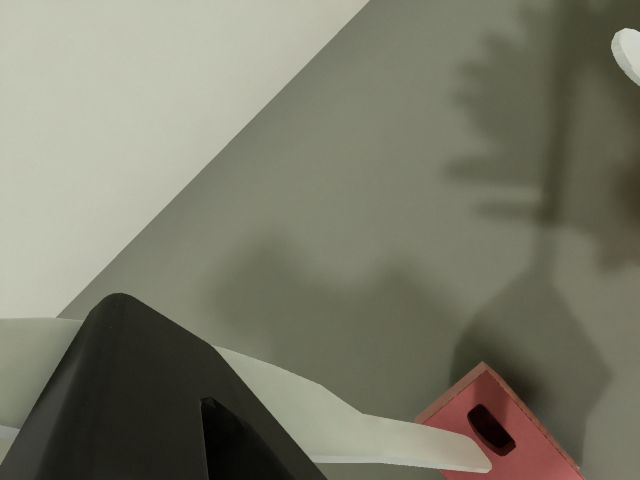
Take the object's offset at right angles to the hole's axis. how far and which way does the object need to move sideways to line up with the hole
3.1 mm right

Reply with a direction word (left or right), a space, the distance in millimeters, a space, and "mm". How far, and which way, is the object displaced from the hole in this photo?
left 3.1 mm

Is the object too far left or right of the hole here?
left

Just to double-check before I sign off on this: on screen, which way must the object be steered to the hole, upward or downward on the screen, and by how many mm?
Upward, 5.4 mm

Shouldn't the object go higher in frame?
Yes

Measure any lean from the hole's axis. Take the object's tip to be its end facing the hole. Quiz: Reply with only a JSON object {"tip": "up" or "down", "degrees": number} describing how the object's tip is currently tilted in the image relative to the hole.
{"tip": "down", "degrees": 14}

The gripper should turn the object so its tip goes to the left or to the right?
So the tip goes to the left.

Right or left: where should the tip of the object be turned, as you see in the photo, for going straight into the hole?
left

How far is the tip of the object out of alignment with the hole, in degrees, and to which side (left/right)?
13 degrees, right
